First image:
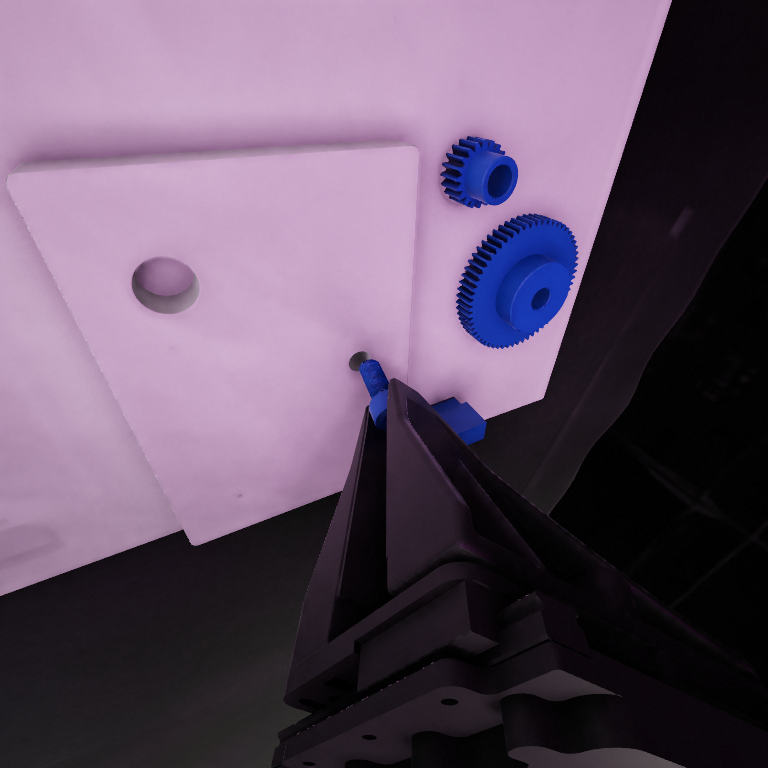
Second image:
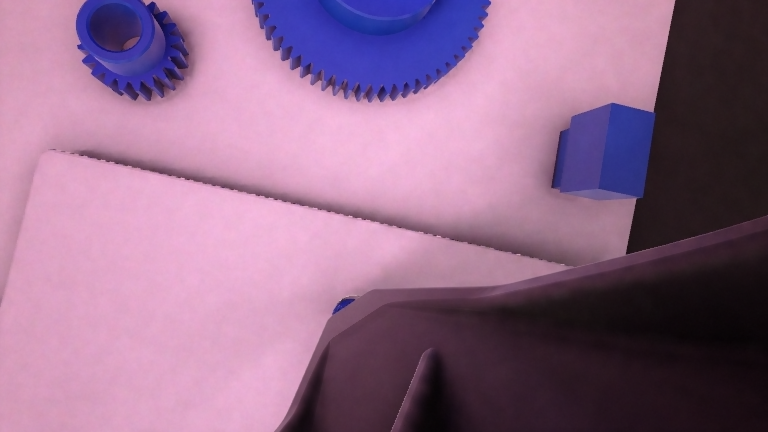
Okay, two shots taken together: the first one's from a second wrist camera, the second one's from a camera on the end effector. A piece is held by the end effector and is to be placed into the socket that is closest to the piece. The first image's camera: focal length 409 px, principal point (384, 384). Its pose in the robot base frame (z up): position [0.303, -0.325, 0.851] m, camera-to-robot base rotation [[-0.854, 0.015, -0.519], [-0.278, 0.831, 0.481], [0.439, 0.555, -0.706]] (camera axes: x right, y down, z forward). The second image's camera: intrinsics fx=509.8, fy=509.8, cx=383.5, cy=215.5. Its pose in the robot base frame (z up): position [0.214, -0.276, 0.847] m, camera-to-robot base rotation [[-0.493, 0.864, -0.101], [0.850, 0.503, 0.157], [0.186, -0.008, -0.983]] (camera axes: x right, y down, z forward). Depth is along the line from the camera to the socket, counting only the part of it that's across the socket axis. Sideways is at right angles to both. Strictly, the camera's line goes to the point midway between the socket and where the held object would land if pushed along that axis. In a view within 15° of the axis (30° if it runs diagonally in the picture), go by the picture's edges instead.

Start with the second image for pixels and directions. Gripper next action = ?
Swing the piece's rear end 3° to the left and 8° toward the top of the picture, pivoting on its leading end. Shift the piece 1.8 mm to the right and 1.2 mm toward the bottom of the picture. Then slide it straight in.
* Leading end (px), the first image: (369, 366)
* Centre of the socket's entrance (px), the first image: (359, 361)
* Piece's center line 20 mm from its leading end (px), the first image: (385, 402)
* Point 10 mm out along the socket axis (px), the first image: (370, 375)
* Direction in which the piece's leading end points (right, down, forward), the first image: [-0.32, -0.65, 0.69]
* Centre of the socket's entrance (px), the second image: (353, 314)
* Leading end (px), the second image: (349, 315)
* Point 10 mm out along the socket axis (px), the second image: (358, 323)
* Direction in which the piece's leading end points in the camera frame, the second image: [-0.24, -0.14, 0.96]
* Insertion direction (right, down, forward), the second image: [-0.19, 0.01, 0.98]
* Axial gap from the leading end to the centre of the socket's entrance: 7.3 mm
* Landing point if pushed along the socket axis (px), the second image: (345, 309)
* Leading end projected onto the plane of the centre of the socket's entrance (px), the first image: (361, 357)
